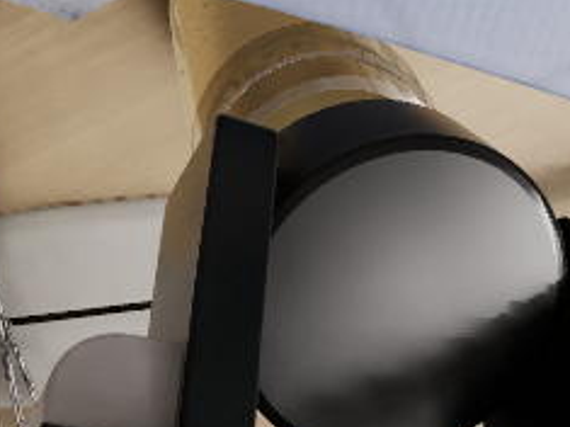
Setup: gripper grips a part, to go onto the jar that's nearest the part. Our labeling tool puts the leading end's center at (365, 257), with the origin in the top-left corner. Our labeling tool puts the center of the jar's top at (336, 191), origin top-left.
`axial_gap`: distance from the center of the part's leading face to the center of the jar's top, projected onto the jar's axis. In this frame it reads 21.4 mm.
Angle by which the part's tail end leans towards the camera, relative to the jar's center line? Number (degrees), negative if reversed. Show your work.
Leading end at (365, 257)
10 mm back along its center line: (391, 290)
If it were straight, that would be at (385, 301)
The difference has a component of 6.7 px towards the camera
At about 6.78 px/mm, that's 6.7 / 6.78 = 1.0 mm
Its tail end leans asin(1.0 / 10) = 6° that way, so its leading end points away from the camera
Final answer: +6
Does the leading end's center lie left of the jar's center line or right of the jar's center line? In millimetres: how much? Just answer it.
left, 0.2 mm
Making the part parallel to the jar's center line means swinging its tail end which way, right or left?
left
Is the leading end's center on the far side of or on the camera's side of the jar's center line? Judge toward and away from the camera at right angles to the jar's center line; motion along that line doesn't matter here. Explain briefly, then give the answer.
Leading end at (365, 257), jar at (336, 191)
Gap along the axis ≈ 21.4 mm
Pushed straight on, it lands at (331, 183)
Its miss has a component of 10.0 px towards the camera
Scale that way ≈ 5.92 px/mm
Offset = 10.0 / 5.92 = 1.7 mm
Final answer: camera's side
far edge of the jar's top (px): (378, 282)
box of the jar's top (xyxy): [214, 76, 453, 294]
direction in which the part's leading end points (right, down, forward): [-0.34, -0.35, 0.87]
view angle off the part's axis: 29 degrees
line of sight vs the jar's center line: 30 degrees
